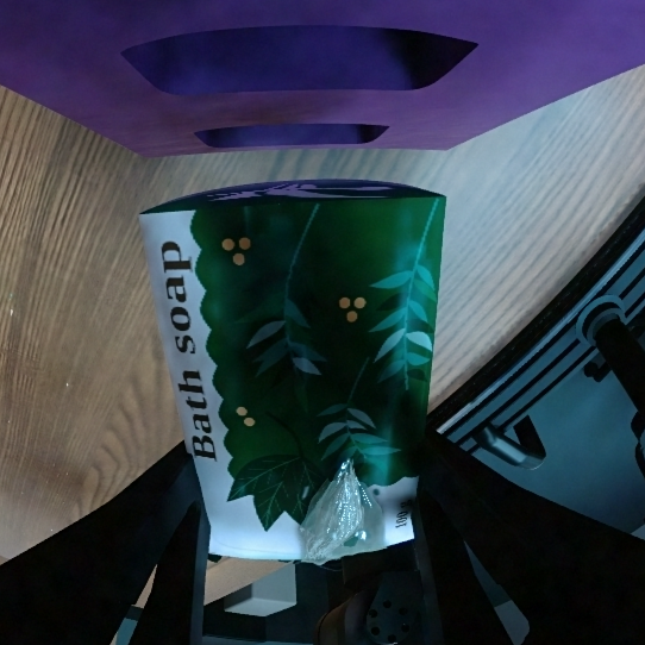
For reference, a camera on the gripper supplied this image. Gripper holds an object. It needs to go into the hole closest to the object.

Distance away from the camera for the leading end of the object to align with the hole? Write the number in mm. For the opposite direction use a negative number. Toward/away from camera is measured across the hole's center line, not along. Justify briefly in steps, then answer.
Leading end at (287, 180), hole at (298, 63)
Gap along the axis ≈ 20.9 mm
Pushed straight in, it lands at (283, 75)
Its miss has a component of 11.5 px away from the camera
Scale that way ≈ 1.87 px/mm
Offset = 11.5 / 1.87 = 6.1 mm
So: -6.1

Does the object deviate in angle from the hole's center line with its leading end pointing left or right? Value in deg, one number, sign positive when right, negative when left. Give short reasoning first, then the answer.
Leading end at (287, 180)
50 mm back along its center line: (302, 413)
If it were straight, that would be at (296, 433)
The difference has a component of 6.9 px right
At about 4.7 px/mm, that's 6.9 / 4.7 = 1.5 mm
Its tail end leans asin(1.5 / 50) = 2° that way, so its leading end points left
So: -2

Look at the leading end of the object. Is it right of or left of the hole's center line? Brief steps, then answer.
Leading end at (287, 180), hole at (298, 63)
Gap along the axis ≈ 20.9 mm
Pushed straight in, it lands at (283, 75)
Its miss has a component of 14.8 px left
Scale that way ≈ 5.43 px/mm
Offset = 14.8 / 5.43 = 2.7 mm
So: Left

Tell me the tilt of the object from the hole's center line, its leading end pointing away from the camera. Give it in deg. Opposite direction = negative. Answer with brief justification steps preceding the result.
Leading end at (287, 180)
50 mm back along its center line: (302, 413)
If it were straight, that would be at (296, 433)
The difference has a component of 16.3 px away from the camera
At about 1.96 px/mm, that's 16.3 / 1.96 = 8.3 mm
Its tail end leans asin(8.3 / 50) = 10° that way, so its leading end points toward the camera
So: -10

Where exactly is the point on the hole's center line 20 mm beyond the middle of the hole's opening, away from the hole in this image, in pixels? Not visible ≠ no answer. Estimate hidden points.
(302, 171)

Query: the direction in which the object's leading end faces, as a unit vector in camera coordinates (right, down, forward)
[-0.07, -0.95, -0.30]

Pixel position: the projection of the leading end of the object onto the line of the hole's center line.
(302, 176)

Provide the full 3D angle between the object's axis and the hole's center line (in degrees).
10
